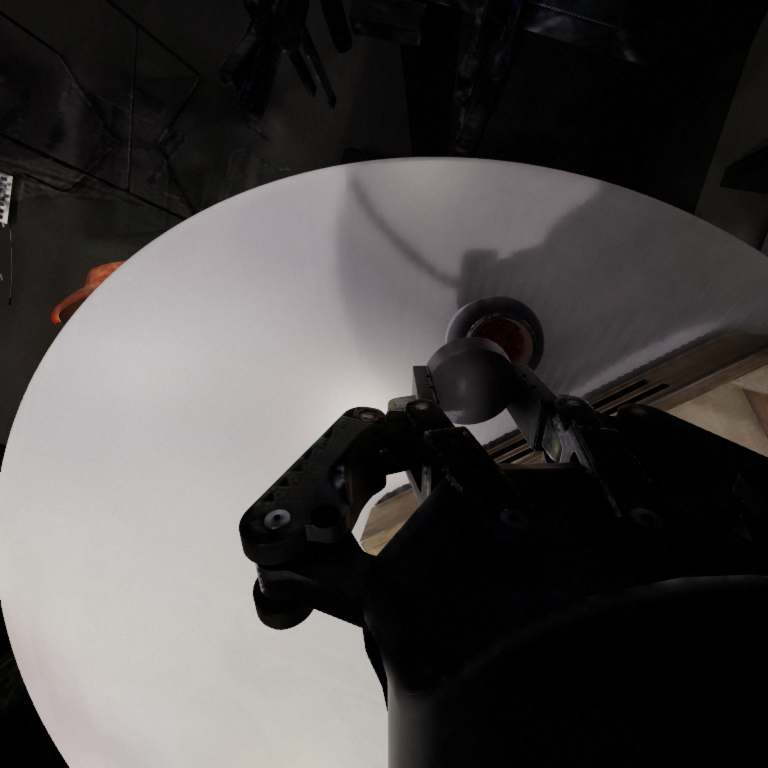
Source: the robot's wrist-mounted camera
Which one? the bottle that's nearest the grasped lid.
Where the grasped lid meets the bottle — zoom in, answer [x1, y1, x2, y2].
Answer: [320, 240, 590, 510]
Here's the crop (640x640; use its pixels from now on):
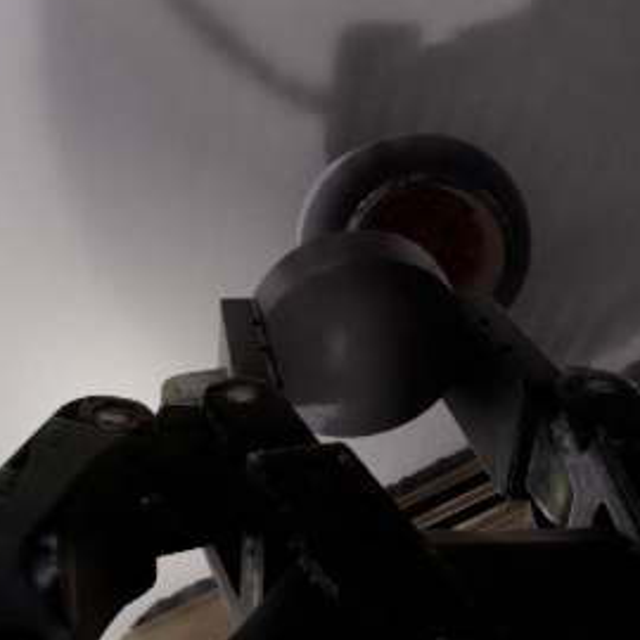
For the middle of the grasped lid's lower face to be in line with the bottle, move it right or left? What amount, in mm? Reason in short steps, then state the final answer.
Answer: Leading end at (347, 323), bottle at (430, 257)
Gap along the axis ≈ 28.5 mm
Pushed straight on, it lands at (339, 302)
Its miss has a component of 88.9 px left
Scale that way ≈ 4.61 px/mm
Offset = 88.9 / 4.61 = 19.3 mm
Final answer: Right, 19.3 mm
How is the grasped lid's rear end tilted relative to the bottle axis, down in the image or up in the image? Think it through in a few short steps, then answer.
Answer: Leading end at (347, 323)
10 mm back along its center line: (358, 351)
If it were straight, that would be at (351, 332)
The difference has a component of 19.7 px down in the image
At about 5.36 px/mm, that's 19.7 / 5.36 = 3.7 mm
Its rear end leans asin(3.7 / 10) = 22° that way, so its leading end points up in the image
Final answer: Down
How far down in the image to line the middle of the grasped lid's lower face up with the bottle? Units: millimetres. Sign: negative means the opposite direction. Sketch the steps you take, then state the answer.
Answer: Leading end at (347, 323), bottle at (430, 257)
Gap along the axis ≈ 28.5 mm
Pushed straight on, it lands at (339, 302)
Its miss has a component of 46.7 px down in the image
Scale that way ≈ 4.47 px/mm
Offset = 46.7 / 4.47 = 10.4 mm
Final answer: -10.4
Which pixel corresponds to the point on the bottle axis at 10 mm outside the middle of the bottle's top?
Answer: (438, 261)
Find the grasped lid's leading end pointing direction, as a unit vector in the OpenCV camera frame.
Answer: [-0.01, -0.53, 0.85]
